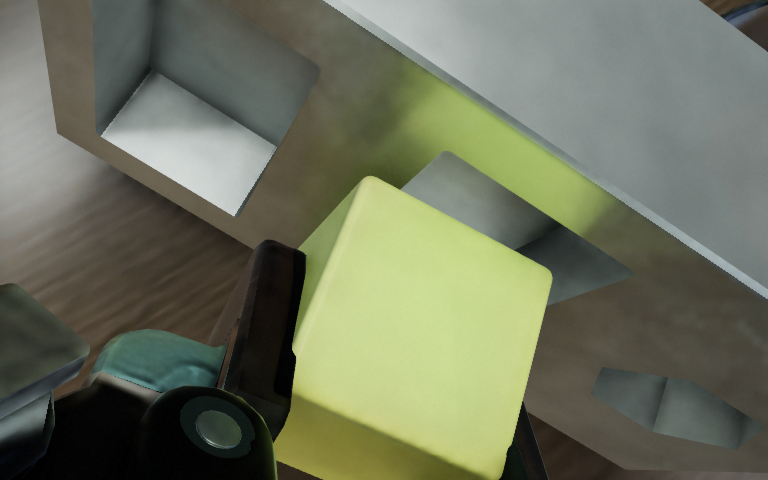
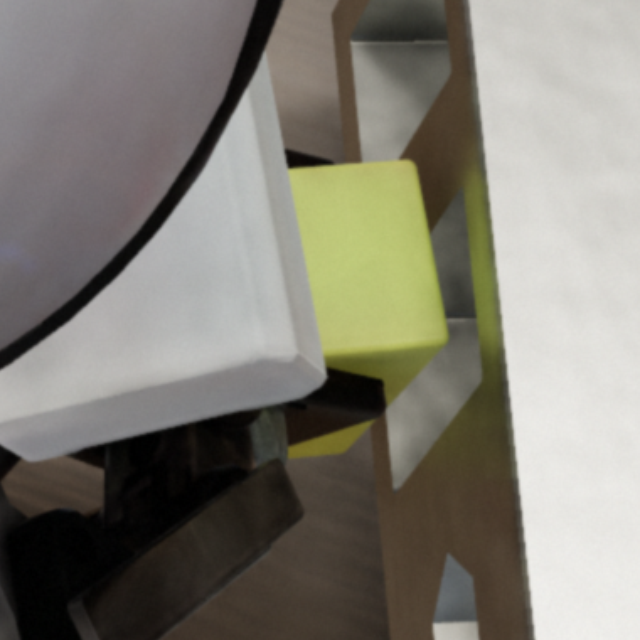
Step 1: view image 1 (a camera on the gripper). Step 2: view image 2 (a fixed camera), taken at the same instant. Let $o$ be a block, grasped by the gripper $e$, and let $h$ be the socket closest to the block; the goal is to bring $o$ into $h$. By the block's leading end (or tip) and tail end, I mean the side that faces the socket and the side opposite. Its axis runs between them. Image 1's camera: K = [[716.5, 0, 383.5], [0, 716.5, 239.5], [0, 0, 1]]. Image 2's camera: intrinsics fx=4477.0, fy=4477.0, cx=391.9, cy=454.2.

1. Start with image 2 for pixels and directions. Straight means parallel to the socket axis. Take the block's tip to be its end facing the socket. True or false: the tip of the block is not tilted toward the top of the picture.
False
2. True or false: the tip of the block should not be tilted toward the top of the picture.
True
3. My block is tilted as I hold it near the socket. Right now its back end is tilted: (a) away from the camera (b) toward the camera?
b
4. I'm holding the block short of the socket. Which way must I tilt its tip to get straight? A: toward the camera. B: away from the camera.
A
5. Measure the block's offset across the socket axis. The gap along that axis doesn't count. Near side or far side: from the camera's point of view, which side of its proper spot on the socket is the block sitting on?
Far side
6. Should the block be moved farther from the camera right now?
No
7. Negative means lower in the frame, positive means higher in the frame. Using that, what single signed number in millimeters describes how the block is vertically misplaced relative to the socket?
+5.6 mm
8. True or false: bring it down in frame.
True
